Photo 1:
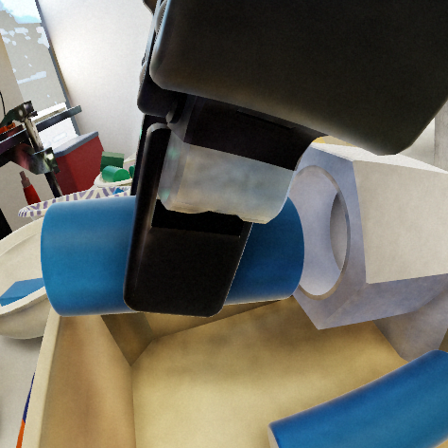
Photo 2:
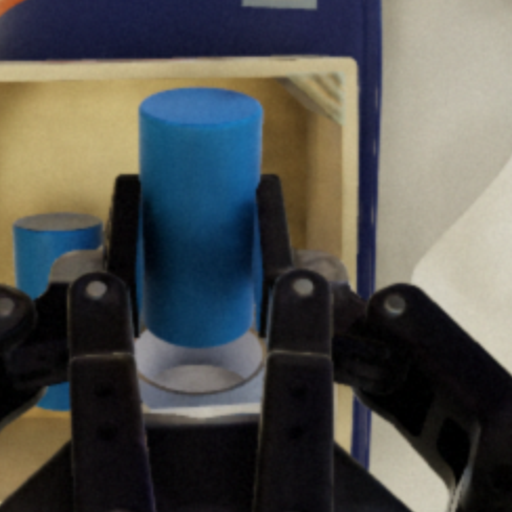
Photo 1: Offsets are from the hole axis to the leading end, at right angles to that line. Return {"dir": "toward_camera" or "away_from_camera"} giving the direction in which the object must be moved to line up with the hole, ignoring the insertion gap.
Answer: {"dir": "toward_camera"}

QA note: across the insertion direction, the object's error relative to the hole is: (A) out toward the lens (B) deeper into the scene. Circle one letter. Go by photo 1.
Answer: B

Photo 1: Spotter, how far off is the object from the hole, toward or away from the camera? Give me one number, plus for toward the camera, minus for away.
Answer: -2 mm

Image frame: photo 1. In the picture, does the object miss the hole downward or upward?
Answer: It misses downward in the picture.

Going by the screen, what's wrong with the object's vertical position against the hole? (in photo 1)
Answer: It's low

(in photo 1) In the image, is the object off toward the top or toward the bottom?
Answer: Bottom
